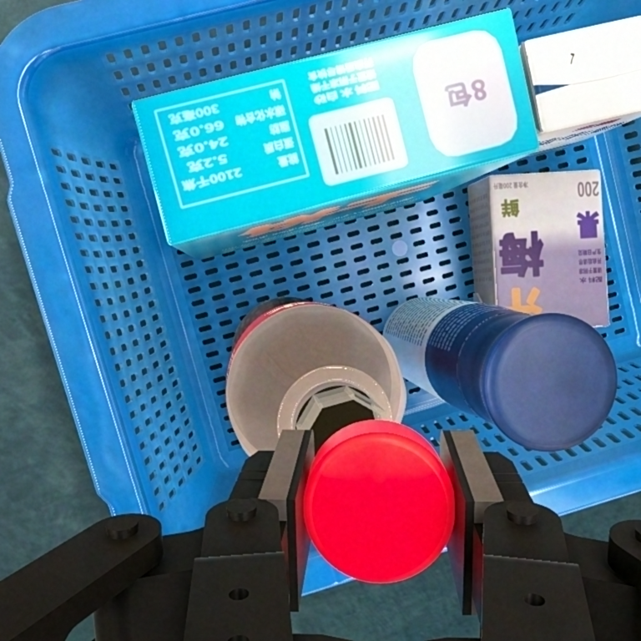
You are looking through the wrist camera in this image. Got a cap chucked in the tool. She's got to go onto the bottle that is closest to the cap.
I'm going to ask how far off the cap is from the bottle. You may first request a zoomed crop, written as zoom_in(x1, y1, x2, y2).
zoom_in(230, 320, 520, 610)
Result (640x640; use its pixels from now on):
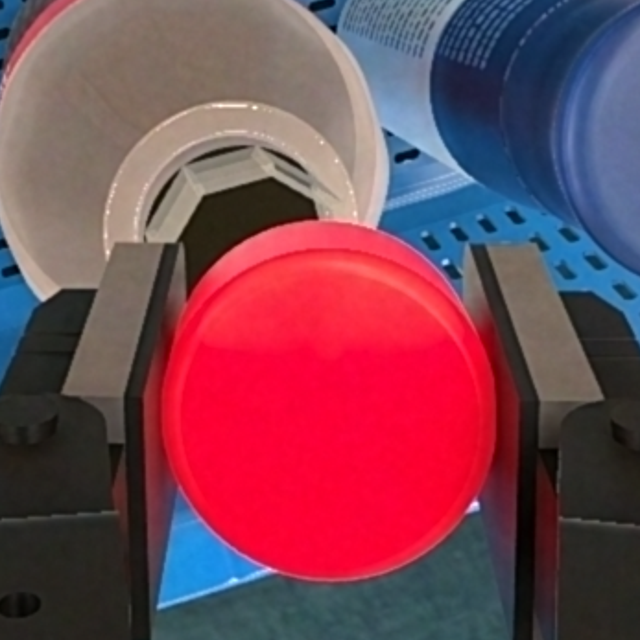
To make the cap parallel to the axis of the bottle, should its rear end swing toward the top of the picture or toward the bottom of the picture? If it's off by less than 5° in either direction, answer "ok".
ok
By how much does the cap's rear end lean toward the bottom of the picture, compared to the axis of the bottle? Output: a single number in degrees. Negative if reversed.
-1
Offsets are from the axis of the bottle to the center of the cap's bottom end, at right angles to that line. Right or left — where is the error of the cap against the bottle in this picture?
Right
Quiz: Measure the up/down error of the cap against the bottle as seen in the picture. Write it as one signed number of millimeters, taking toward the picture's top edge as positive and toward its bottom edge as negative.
-3.6 mm
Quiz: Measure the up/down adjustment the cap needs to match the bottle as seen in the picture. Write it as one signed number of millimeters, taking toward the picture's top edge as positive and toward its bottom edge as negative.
+3.6 mm
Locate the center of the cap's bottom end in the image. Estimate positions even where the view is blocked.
(323, 367)
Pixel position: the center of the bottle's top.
(259, 267)
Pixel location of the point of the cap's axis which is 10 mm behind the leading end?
(326, 397)
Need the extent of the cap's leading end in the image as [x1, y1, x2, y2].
[172, 218, 474, 515]
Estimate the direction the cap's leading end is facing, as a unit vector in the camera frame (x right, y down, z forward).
[0.04, -0.04, 1.00]
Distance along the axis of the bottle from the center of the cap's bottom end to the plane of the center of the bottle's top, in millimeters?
27.2 mm
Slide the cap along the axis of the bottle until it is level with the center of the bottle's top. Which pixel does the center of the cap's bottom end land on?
(276, 297)
